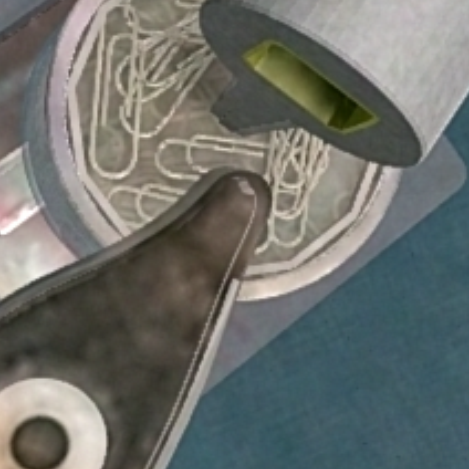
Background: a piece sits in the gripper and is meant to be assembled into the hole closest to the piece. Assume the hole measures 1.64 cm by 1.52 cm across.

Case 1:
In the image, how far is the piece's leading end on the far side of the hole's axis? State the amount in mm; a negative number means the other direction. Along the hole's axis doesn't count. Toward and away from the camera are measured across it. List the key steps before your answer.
Leading end at (254, 173), hole at (307, 88)
Gap along the axis ≈ 14.1 mm
Pushed straight in, it lands at (313, 86)
Its miss has a component of 5.0 px toward the camera
Scale that way ≈ 2.33 px/mm
Offset = 5.0 / 2.33 = 2.1 mm
=> -2.1
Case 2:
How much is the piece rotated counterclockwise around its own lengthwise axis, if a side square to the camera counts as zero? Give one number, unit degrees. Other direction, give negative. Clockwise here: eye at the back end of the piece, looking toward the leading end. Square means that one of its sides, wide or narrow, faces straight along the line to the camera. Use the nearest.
-13
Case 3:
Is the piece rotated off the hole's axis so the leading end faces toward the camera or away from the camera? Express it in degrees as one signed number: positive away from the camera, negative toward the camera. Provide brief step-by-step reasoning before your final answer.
If it were straight, the piece would be seen about 76° from end-on
It's seen about 84° from end-on
Its back end leans 84 - 76 = 8° away from the camera, so its leading end points toward the camera
=> -8
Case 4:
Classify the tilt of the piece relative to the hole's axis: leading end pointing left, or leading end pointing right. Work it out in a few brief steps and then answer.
Leading end at (254, 173)
30 mm back along its center line: (109, 356)
If it were straight, that would be at (122, 365)
The difference has a component of 15.3 px left
At about 7.88 px/mm, that's 15.3 / 7.88 = 1.9 mm
Its back end leans asin(1.9 / 30) = 4° that way, so its leading end points right
=> right
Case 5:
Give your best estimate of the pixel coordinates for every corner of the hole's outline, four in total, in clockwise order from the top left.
(243, 60), (276, 40), (376, 118), (336, 132)
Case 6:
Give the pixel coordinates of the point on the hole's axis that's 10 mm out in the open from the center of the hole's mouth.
(266, 149)
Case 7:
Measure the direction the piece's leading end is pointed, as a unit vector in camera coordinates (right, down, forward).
[0.62, -0.78, 0.03]
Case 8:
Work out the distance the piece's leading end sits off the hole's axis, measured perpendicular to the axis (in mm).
2.2 mm
